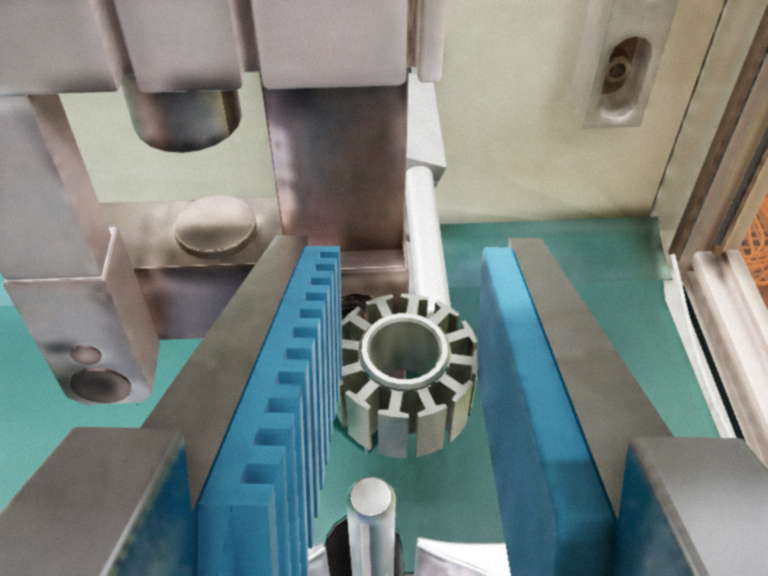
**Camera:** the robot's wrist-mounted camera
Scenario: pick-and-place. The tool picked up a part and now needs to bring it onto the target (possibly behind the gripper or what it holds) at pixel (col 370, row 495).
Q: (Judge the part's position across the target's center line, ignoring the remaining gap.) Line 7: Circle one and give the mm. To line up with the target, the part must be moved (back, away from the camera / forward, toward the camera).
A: Forward, toward the camera, 2.1 mm
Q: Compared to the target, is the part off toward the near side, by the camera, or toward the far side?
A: Toward the far side, 2.1 mm.
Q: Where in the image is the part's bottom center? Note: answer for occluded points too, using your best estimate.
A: (403, 398)
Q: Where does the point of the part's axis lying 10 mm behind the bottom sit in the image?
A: (404, 354)
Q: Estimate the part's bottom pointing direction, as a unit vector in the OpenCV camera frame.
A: [0.00, 0.63, 0.78]
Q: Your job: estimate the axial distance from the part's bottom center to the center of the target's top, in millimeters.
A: 23.2
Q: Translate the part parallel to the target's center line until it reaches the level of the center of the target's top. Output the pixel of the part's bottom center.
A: (400, 482)
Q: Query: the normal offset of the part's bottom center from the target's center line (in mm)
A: 4.8
